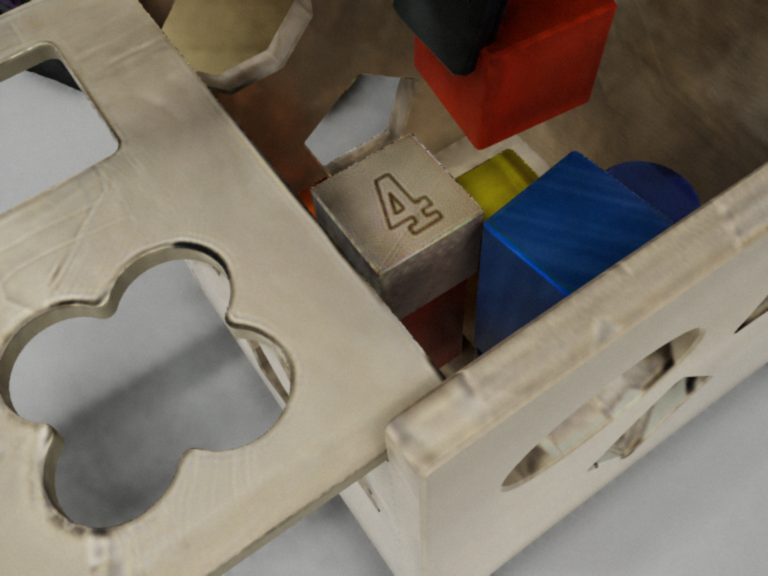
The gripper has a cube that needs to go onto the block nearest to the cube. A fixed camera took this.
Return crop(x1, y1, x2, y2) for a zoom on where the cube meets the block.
crop(340, 0, 730, 390)
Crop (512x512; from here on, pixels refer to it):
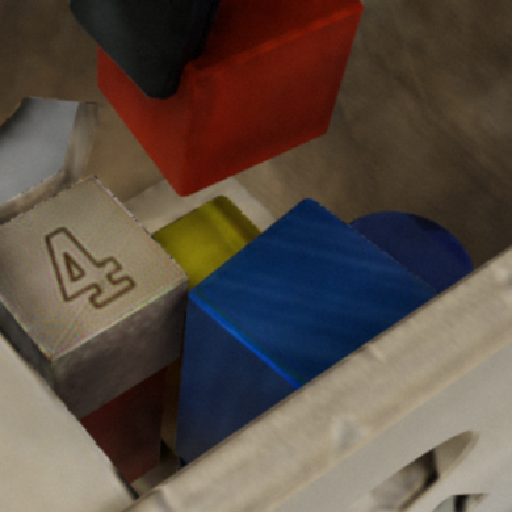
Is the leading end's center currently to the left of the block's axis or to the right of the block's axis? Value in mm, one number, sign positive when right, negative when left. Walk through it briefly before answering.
Leading end at (209, 109), block at (211, 263)
Gap along the axis ≈ 44.5 mm
Pushed straight on, it lands at (193, 266)
Its miss has a component of 17.9 px left
Scale that way ≈ 4.9 px/mm
Offset = 17.9 / 4.9 = 3.7 mm
Answer: -3.7
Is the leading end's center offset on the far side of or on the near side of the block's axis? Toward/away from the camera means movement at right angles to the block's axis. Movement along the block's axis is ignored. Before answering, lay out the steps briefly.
Leading end at (209, 109), block at (211, 263)
Gap along the axis ≈ 44.5 mm
Pushed straight on, it lands at (193, 266)
Its miss has a component of 5.0 px to the near side
Scale that way ≈ 3.94 px/mm
Offset = 5.0 / 3.94 = 1.3 mm
Answer: near side
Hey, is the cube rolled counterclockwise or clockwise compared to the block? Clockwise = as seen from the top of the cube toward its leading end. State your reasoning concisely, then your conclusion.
Across its leading end, its midline runs from (135, 142) to (281, 78)
Matched to the block, that would run from (140, 147) to (276, 73)
So it's rolled about 6° clockwise
Answer: clockwise
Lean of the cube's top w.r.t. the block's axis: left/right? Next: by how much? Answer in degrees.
right, 2 degrees
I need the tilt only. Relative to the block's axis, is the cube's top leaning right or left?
right
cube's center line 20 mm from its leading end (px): (223, 16)
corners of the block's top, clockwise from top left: (116, 250), (223, 189), (310, 276), (198, 344)
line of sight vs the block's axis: 37 degrees
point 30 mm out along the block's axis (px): (224, 164)
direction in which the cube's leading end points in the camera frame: [0.03, 0.47, 0.88]
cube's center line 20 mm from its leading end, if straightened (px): (219, 14)
